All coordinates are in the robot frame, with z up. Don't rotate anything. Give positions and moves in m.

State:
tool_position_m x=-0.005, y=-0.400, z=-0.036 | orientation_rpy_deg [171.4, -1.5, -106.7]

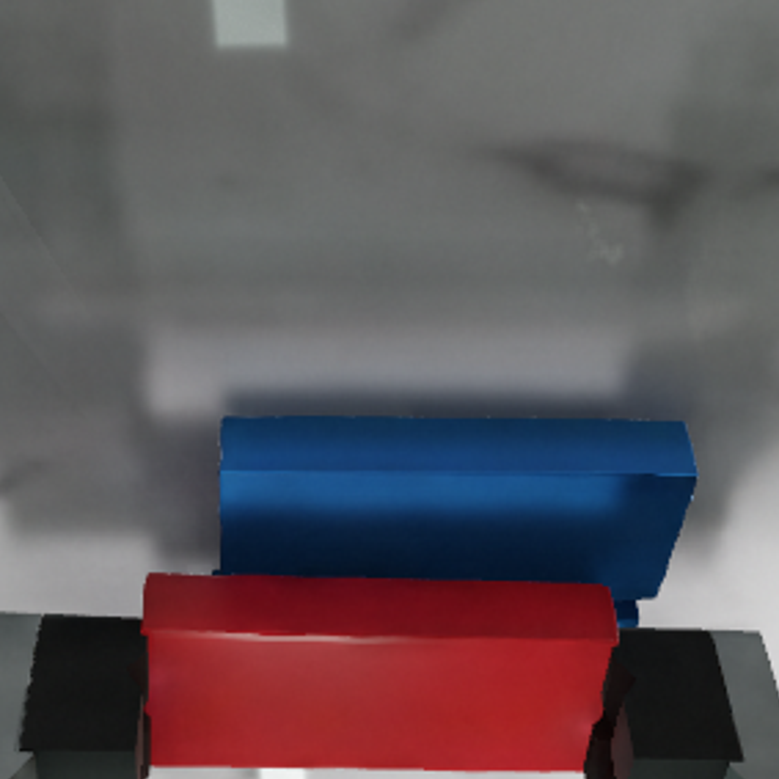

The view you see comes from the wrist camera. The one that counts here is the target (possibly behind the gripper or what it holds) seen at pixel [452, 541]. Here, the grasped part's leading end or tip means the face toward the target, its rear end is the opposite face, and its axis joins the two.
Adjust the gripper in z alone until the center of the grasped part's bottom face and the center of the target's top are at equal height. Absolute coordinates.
x=-0.005, y=-0.400, z=-0.041
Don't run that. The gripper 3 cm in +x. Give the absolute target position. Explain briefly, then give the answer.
Now at x=-0.005, y=-0.400, z=-0.036
Move by x=0.030, y=0.000, z=0.000
x: -0.005 + 0.030 = 0.025
y: -0.400 + 0.000 = -0.400
z: -0.036 + 0.000 = -0.036
Answer: x=0.025, y=-0.400, z=-0.036
